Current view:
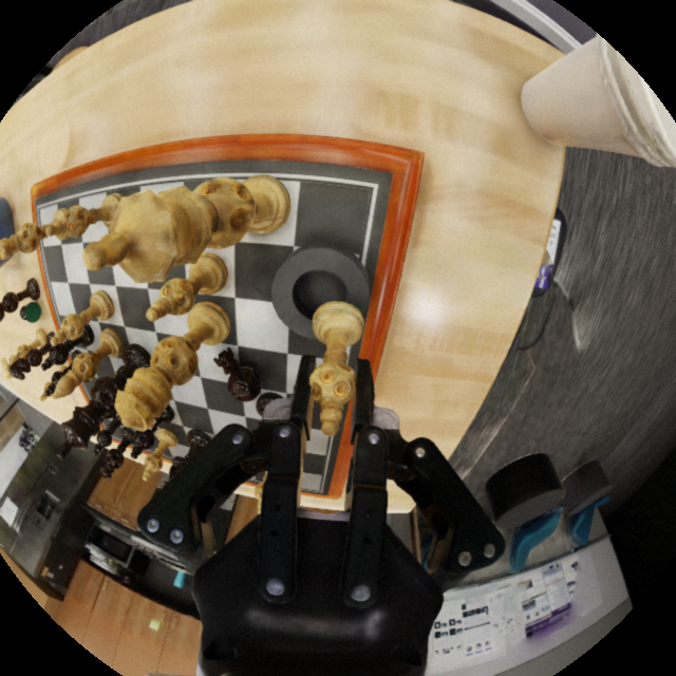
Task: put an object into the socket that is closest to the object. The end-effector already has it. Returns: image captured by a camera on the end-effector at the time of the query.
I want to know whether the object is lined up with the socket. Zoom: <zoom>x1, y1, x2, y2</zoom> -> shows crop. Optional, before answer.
<zoom>180, 230, 480, 530</zoom>
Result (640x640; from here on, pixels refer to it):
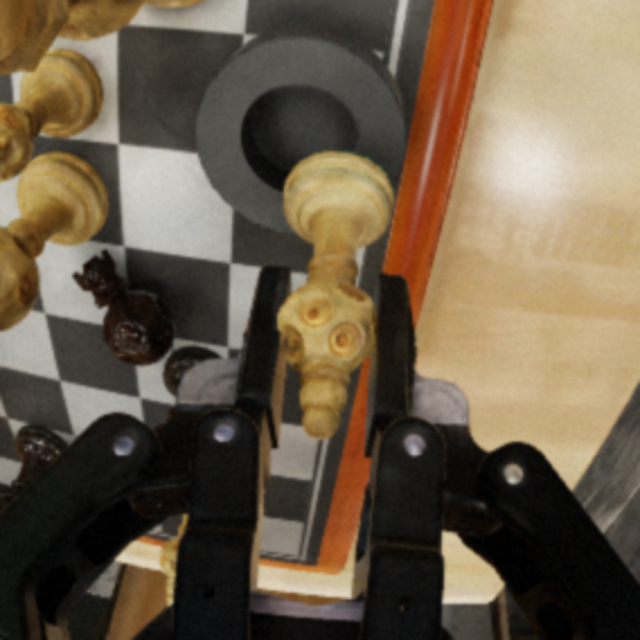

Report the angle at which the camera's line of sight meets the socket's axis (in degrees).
23

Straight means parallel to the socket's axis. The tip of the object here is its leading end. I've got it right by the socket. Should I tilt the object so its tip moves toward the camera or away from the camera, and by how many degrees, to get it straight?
Tip away from the camera, 15°

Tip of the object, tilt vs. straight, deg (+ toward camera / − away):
15°

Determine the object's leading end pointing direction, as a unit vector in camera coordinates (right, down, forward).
[0.05, -0.72, 0.70]

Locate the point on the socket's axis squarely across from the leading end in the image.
(294,156)

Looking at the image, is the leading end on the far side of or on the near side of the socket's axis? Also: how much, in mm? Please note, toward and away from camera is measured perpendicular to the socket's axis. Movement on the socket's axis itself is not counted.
8 mm to the far side

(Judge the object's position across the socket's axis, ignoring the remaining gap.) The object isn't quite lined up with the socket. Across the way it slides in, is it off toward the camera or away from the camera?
away

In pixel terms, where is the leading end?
(338,192)

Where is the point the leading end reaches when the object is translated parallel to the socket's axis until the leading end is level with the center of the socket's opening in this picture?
(340,176)

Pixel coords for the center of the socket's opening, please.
(298,142)

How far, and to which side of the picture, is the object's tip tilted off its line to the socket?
3° to the left

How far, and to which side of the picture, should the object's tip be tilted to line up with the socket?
3° to the right

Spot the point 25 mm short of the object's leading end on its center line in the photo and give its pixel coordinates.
(332,264)
